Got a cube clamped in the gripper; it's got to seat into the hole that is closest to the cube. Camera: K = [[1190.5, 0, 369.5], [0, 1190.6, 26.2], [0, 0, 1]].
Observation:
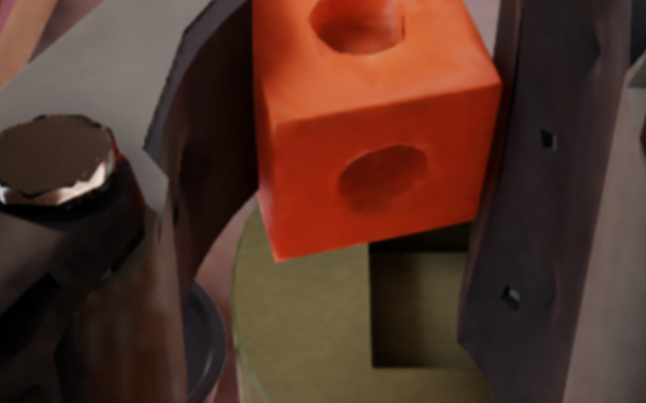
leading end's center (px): (349, 162)
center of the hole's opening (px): (466, 279)
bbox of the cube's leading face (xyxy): [231, 74, 476, 264]
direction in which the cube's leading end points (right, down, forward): [-0.06, 0.71, 0.70]

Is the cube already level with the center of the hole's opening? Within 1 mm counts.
no
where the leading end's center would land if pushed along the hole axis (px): (345, 321)

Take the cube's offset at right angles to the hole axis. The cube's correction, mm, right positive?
13.8 mm

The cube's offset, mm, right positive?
-13.8 mm

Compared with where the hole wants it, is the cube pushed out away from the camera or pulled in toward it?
Pulled in

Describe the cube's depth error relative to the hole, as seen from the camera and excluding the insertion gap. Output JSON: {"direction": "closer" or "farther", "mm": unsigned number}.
{"direction": "closer", "mm": 7.5}

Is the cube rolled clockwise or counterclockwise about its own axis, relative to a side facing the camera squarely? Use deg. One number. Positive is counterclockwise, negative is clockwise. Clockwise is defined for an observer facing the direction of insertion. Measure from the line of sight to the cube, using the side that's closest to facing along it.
18

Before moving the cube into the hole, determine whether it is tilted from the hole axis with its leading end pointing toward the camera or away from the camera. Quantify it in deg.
toward, 1°

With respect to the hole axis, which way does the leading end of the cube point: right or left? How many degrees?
left, 1°

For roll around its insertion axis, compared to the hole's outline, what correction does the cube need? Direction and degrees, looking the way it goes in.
Clockwise 15°

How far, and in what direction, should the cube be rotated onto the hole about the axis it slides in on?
15 degrees clockwise
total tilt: 1°
